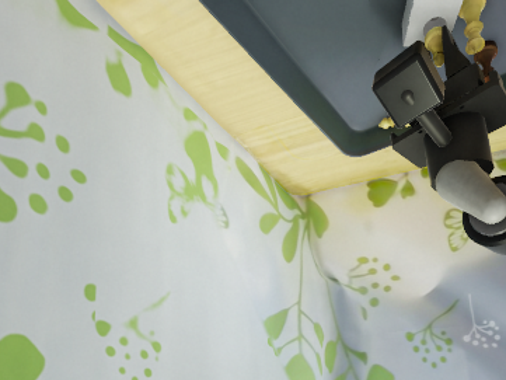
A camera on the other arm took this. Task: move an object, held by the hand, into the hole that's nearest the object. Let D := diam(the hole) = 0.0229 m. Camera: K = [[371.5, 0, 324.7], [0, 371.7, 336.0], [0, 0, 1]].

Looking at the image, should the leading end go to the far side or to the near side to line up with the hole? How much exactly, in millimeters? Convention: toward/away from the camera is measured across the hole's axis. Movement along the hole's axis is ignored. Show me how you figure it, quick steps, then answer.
Leading end at (435, 36), hole at (434, 28)
Gap along the axis ≈ 10.0 mm
Pushed straight in, it lands at (434, 28)
Its miss has a component of 0.3 px to the near side
Scale that way ≈ 0.9 px/mm
Offset = 0.3 / 0.9 = 0.3 mm
=> Far side, 0.3 mm
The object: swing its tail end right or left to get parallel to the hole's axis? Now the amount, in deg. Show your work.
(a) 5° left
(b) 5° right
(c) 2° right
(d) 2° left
Leading end at (435, 36)
30 mm back along its center line: (439, 62)
If it were straight, that would be at (437, 64)
The difference has a component of 3.0 px right
At about 1.11 px/mm, that's 3.0 / 1.11 = 2.7 mm
Its tail end leans asin(2.7 / 30) = 5° that way, so its leading end points left
=> a
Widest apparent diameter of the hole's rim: 26 px
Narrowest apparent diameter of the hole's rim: 19 px
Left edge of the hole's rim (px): (422, 32)
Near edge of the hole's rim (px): (434, 17)
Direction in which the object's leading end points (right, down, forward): [-0.10, -0.98, 0.19]
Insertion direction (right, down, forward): [-0.02, -0.99, 0.13]
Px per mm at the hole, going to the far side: 0.9
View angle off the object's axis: 44°
